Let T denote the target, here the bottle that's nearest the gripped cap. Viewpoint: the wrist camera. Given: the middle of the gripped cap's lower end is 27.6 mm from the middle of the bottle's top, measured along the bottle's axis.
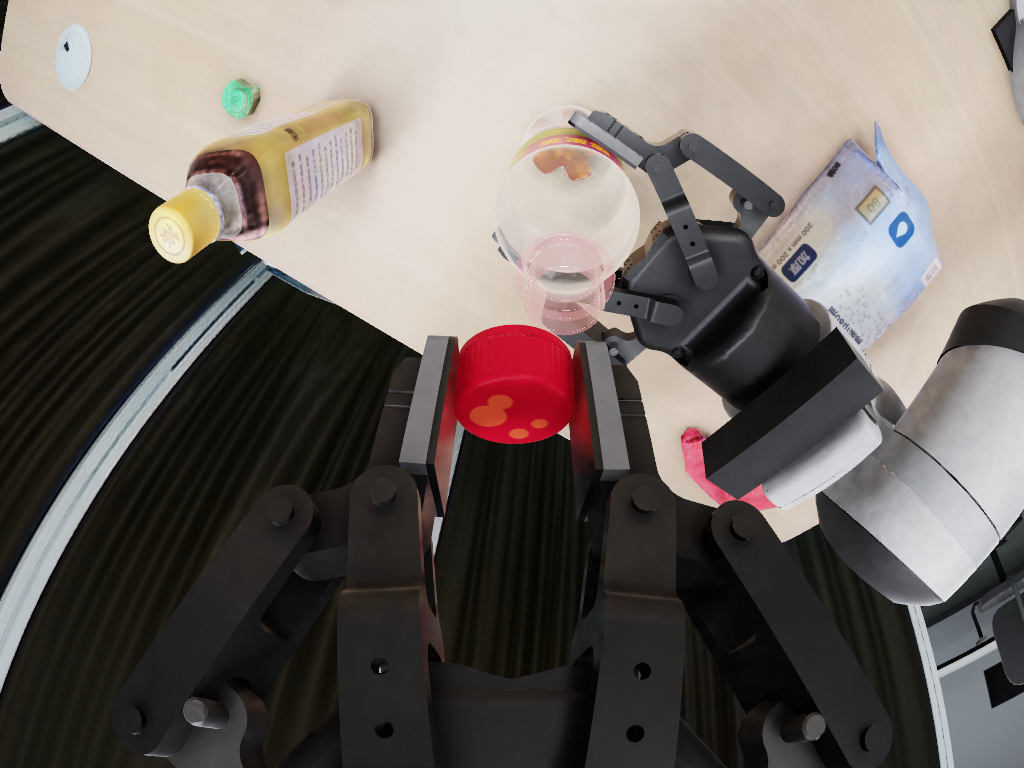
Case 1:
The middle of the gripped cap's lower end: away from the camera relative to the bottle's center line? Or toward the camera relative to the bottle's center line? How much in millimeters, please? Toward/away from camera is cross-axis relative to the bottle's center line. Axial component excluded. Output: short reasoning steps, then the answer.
Leading end at (514, 364), bottle at (563, 302)
Gap along the axis ≈ 27.6 mm
Pushed straight on, it lands at (522, 307)
Its miss has a component of 8.3 px away from the camera
Scale that way ≈ 2.81 px/mm
Offset = 8.3 / 2.81 = 3.0 mm
Answer: away, 3.0 mm

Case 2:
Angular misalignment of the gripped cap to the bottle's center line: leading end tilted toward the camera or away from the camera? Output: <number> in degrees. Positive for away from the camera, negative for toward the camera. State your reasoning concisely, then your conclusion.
If it were straight, the gripped cap would be seen about 39° from end-on
It's seen about 50° from end-on
Its tail end leans 50 - 39 = 11° away from the camera, so its leading end points toward the camera
Answer: -11

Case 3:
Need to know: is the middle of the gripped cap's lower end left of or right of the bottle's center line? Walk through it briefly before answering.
Leading end at (514, 364), bottle at (563, 302)
Gap along the axis ≈ 27.6 mm
Pushed straight on, it lands at (522, 307)
Its miss has a component of 40.6 px left
Scale that way ≈ 3.32 px/mm
Offset = 40.6 / 3.32 = 12.2 mm
Answer: left

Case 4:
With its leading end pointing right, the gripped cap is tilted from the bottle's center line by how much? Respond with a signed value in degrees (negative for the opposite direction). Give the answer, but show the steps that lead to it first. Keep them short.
Leading end at (514, 364)
10 mm back along its center line: (514, 396)
If it were straight, that would be at (511, 390)
The difference has a component of 3.7 px right
At about 4.14 px/mm, that's 3.7 / 4.14 = 0.9 mm
Its tail end leans asin(0.9 / 10) = 5° that way, so its leading end points left
Answer: -5

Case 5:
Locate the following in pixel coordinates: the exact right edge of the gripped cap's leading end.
(571, 365)
